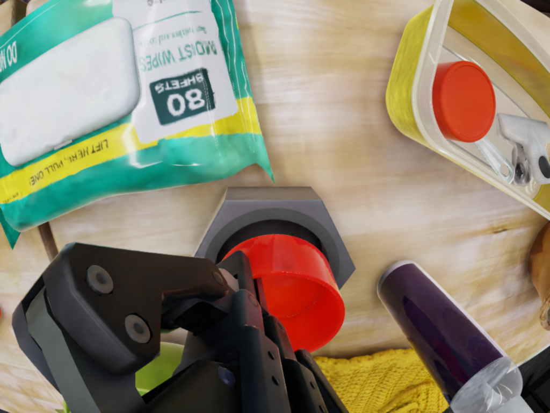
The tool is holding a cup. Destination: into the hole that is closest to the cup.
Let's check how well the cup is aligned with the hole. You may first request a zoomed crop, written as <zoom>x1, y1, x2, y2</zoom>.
<zoom>180, 150, 370, 340</zoom>
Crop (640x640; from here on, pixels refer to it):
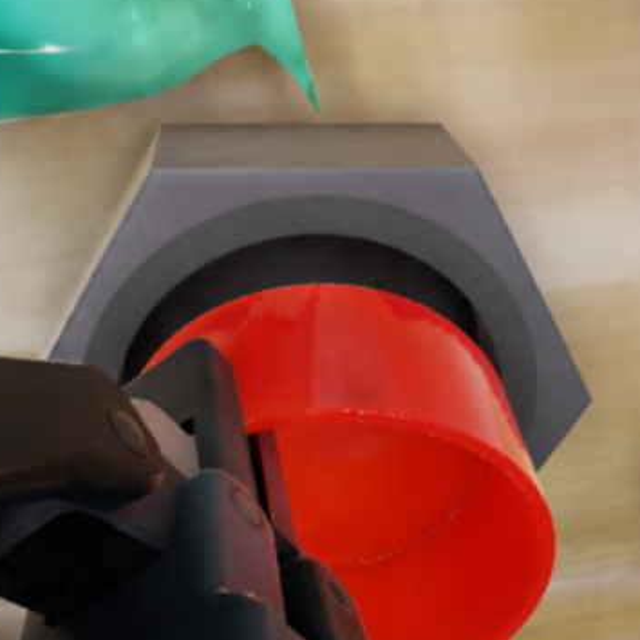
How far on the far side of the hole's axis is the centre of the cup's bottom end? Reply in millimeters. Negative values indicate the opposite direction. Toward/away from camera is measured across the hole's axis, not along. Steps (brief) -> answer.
Leading end at (316, 441), hole at (311, 416)
Gap along the axis ≈ 14.3 mm
Pushed straight in, it lands at (309, 402)
Its miss has a component of 14.8 px toward the camera
Scale that way ≈ 4.28 px/mm
Offset = 14.8 / 4.28 = 3.5 mm
So: -3.5
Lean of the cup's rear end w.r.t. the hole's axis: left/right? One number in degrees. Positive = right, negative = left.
-3
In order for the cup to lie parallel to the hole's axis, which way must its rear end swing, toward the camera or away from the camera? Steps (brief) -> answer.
If it were straight, the cup would be seen about 33° from end-on
It's seen about 42° from end-on
Its rear end leans 42 - 33 = 9° away from the camera, so its leading end points toward the camera
So: Toward
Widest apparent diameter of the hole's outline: 387 px
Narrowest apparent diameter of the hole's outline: 328 px
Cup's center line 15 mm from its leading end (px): (320, 498)
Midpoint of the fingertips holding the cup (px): (179, 413)
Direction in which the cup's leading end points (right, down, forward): [-0.05, -0.45, 0.89]
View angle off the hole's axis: 32°
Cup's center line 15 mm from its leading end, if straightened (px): (324, 488)
